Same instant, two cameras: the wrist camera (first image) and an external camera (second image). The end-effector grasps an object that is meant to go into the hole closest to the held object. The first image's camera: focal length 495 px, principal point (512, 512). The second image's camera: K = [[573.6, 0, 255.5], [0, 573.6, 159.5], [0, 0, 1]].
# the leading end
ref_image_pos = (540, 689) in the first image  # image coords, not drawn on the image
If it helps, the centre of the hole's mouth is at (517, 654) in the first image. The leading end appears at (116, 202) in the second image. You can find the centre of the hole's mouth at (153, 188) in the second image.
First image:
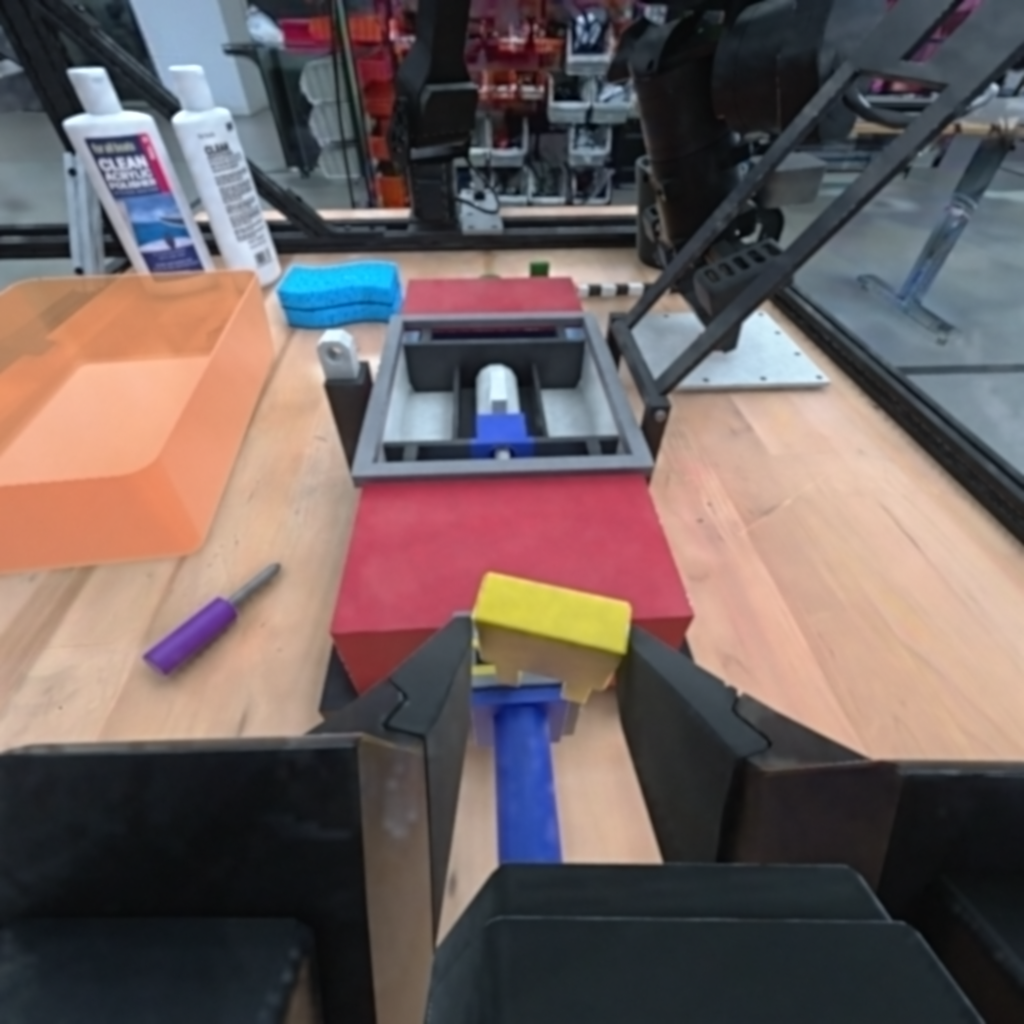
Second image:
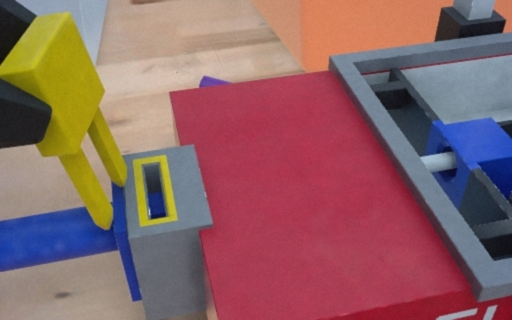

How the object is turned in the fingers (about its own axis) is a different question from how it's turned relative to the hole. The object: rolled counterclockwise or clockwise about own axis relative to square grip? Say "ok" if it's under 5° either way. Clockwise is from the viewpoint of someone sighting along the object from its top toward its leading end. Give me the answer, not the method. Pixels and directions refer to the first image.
clockwise
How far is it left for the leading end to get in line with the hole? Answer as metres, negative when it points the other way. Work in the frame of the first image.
0.0078
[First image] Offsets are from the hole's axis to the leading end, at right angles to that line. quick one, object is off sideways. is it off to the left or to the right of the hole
to the right
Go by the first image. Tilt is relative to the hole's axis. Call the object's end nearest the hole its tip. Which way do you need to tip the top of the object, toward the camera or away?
away
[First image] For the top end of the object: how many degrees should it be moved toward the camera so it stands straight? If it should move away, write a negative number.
-11°
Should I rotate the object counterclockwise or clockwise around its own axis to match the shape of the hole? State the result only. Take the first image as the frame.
counterclockwise
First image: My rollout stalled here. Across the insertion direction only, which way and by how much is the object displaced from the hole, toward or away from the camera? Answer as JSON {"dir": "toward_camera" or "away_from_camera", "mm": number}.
{"dir": "toward_camera", "mm": 11.6}
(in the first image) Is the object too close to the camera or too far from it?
Too close
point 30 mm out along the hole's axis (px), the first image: (519, 600)
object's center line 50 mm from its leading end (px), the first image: (549, 630)
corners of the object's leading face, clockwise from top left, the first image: (501, 675), (582, 694), (580, 703), (499, 683)
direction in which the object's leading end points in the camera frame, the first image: [0.01, 0.55, 0.83]
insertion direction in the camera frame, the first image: [-0.01, 0.70, 0.72]
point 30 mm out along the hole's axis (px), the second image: (141, 116)
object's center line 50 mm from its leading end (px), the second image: (51, 75)
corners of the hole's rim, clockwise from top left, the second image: (140, 163), (159, 160), (168, 215), (147, 219)
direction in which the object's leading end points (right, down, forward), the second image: [0.20, 0.74, 0.64]
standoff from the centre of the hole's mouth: 0.0017 m
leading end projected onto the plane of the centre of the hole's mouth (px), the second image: (117, 206)
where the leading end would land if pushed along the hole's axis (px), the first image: (540, 691)
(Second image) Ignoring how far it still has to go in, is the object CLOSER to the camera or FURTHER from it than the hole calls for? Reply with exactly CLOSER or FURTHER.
CLOSER
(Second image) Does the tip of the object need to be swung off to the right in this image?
No.
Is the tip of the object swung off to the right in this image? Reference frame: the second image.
Yes.
